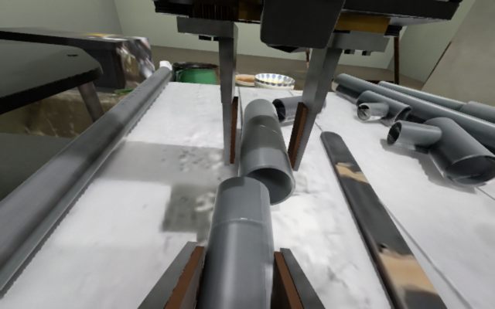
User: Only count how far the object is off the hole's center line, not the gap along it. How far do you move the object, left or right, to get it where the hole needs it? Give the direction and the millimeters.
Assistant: 12.6 mm right

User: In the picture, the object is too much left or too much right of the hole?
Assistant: Too much left

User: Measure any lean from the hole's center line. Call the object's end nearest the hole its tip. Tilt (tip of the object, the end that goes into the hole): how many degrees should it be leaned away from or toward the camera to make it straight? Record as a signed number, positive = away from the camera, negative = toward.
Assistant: 3°

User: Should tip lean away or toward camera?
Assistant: away

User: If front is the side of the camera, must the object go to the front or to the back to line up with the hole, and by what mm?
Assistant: To the back, 4.9 mm.
